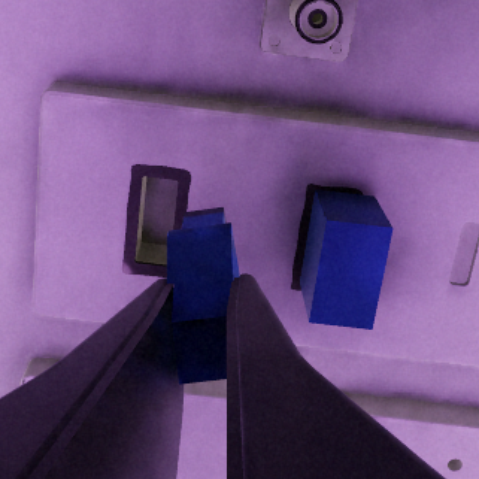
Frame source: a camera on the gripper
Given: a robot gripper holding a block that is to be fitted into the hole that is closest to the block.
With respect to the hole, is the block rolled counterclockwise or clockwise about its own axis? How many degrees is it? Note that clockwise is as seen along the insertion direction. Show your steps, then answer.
Across its leading end, its midline runs from [193, 262] to [232, 257]
Matched to the hole, that would run from [193, 257] to [232, 261]
So it's rolled about 16° counterclockwise
Answer: Counterclockwise, 16 degrees

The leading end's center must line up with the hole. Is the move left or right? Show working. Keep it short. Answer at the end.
Leading end at [212, 259], hole at [156, 222]
Gap along the axis ≈ 26.5 mm
Pushed straight in, it lands at [216, 203]
Its miss has a component of 56.2 px right
Scale that way ≈ 4.89 px/mm
Offset = 56.2 / 4.89 = 11.5 mm
Answer: Left

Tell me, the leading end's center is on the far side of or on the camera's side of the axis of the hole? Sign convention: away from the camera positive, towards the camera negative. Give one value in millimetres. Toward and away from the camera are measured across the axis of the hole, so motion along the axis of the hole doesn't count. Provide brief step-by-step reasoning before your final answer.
Leading end at [212, 259], hole at [156, 222]
Gap along the axis ≈ 26.5 mm
Pushed straight in, it lands at [216, 203]
Its miss has a component of 29.1 px towards the camera
Scale that way ≈ 4.56 px/mm
Offset = 29.1 / 4.56 = 6.4 mm
Answer: -6.4

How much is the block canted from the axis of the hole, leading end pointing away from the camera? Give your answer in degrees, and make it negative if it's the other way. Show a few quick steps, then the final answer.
If it were straight, the block would be seen about 25° from end-on
It's seen about 28° from end-on
Its tail end leans 28 - 25 = 3° away from the camera, so its leading end points towards the camera
Answer: -3

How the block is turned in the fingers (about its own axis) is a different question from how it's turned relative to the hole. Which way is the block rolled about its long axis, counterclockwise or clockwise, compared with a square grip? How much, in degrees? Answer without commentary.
Counterclockwise, 4 degrees

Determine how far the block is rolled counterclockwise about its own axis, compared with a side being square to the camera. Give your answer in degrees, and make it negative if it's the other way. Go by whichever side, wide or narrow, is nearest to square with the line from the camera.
+13
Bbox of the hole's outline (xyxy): [134, 175, 179, 267]
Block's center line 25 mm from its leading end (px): [206, 346]
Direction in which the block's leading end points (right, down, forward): [0.03, -0.34, 0.94]
